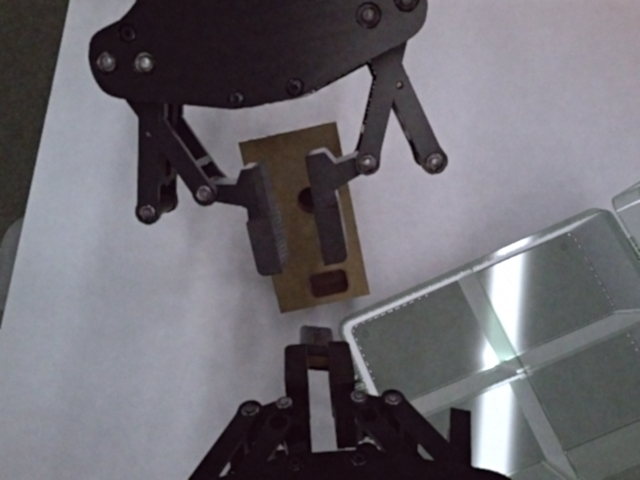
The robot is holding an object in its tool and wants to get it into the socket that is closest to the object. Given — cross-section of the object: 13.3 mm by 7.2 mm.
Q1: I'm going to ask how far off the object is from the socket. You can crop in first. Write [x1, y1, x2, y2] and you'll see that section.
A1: [210, 240, 390, 420]
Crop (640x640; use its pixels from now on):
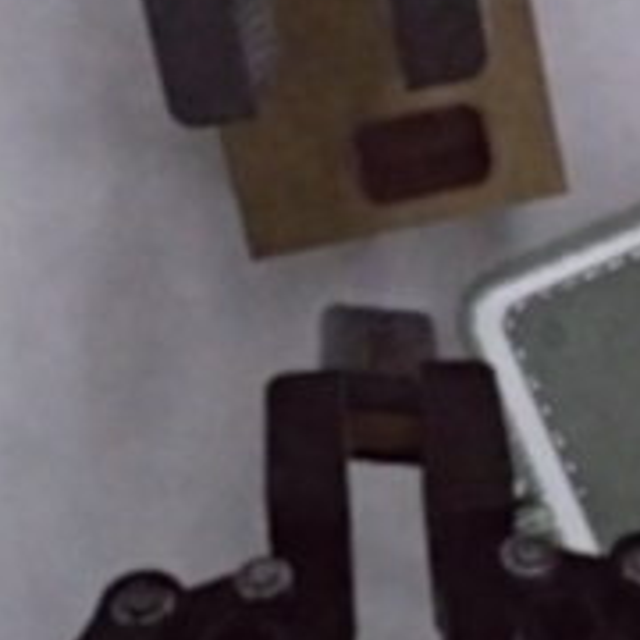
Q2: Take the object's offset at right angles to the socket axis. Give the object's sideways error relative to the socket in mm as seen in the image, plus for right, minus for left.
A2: -8.8 mm
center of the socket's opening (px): [422, 154]
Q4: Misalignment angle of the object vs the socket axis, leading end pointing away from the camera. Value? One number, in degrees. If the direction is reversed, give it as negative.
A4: -1
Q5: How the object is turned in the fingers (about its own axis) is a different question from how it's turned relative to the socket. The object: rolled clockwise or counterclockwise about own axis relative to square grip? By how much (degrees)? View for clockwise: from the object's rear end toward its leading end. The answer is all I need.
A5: clockwise, 10 degrees
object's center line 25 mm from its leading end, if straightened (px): [384, 448]
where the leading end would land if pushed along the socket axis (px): [365, 224]
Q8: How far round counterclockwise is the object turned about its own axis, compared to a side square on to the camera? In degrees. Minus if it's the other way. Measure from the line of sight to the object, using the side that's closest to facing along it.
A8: -12
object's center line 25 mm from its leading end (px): [385, 451]
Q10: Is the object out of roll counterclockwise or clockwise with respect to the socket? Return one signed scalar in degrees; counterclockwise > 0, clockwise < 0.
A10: -19
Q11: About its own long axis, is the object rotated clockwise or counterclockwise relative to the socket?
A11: clockwise
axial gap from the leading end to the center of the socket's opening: 33.2 mm
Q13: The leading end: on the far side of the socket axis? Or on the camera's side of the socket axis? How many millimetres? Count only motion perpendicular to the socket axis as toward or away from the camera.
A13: far side, 8.6 mm
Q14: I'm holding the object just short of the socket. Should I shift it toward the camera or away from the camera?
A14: I should shift it toward the camera.
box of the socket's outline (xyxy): [347, 98, 497, 209]
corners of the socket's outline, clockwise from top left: [347, 127], [480, 98], [497, 181], [365, 209]
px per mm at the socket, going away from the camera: 7.2
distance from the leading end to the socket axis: 12.3 mm
